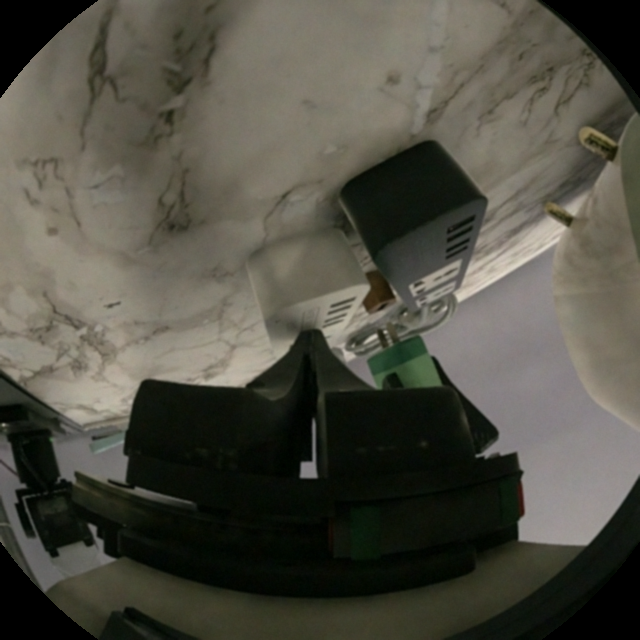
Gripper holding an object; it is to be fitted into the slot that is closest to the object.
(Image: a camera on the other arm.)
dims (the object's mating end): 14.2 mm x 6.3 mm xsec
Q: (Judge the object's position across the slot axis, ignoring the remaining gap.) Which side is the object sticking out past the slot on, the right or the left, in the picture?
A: left
